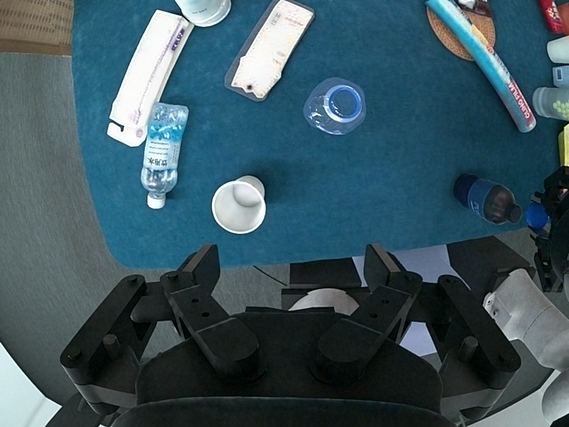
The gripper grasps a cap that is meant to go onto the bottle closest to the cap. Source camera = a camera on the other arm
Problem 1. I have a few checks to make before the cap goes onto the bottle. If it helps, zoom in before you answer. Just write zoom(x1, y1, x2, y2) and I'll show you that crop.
zoom(469, 150, 569, 250)
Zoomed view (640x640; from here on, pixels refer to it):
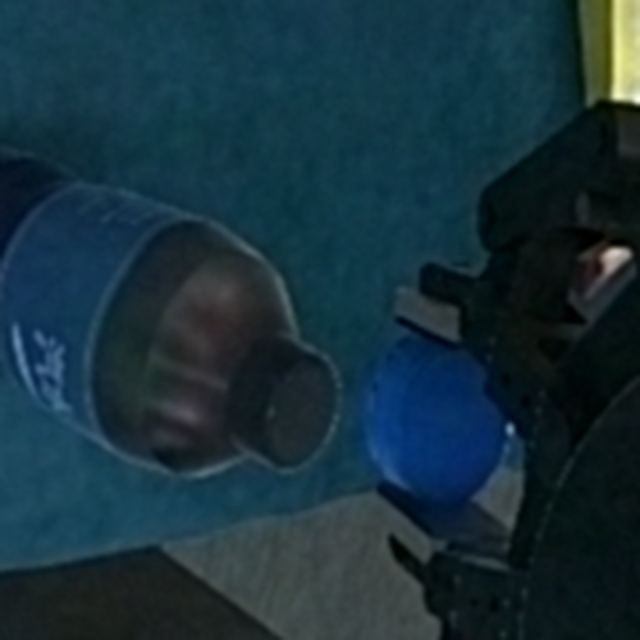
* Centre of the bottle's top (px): (305, 415)
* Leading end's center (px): (429, 408)
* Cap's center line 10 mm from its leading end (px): (448, 419)
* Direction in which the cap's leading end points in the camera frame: [0.45, -0.22, 0.86]
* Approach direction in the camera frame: [0.03, -0.35, 0.94]
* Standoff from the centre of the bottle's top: 35.5 mm
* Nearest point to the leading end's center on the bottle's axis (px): (410, 476)
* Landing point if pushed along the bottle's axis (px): (321, 351)

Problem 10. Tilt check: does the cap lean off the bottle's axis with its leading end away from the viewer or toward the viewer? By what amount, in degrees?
Away, 25.7°

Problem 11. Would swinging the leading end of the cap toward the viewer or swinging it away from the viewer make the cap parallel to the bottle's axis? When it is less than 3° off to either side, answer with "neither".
Toward
